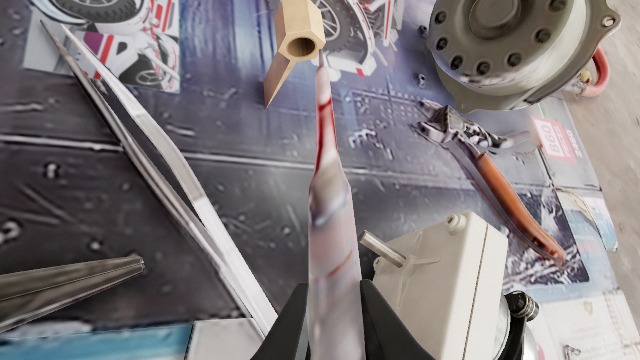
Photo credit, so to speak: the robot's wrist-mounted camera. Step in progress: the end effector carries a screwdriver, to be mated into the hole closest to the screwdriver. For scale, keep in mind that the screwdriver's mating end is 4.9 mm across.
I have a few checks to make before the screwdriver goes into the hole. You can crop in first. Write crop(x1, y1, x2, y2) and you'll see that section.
crop(280, 0, 400, 120)
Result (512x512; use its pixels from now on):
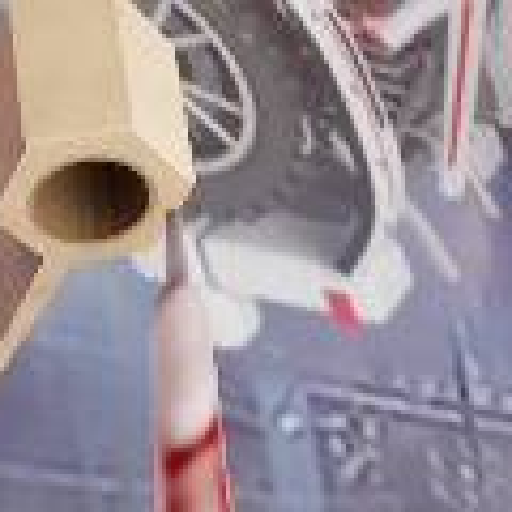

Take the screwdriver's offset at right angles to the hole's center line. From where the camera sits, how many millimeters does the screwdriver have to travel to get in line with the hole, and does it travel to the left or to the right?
7.1 mm, to the left

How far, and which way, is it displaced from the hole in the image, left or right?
7.1 mm right

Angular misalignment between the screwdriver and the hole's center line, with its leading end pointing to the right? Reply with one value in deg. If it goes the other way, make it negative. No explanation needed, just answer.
4

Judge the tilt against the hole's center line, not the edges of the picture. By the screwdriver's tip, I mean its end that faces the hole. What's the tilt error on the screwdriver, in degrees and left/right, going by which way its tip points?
4° right

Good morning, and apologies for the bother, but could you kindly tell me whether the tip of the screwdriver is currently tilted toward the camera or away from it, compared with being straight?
Away

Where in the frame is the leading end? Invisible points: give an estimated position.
[173, 212]

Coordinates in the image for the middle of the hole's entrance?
[92, 201]

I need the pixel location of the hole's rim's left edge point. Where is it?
[34, 210]

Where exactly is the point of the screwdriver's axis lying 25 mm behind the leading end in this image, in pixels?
[188, 440]

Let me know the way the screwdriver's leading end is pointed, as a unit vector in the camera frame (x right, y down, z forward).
[-0.05, -0.90, 0.43]

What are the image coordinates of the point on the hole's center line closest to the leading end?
[94, 220]

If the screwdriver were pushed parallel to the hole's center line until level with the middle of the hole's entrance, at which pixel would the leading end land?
[170, 193]

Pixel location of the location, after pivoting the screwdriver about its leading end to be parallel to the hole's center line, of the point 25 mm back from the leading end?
[210, 450]

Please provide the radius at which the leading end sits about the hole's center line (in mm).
7.1 mm
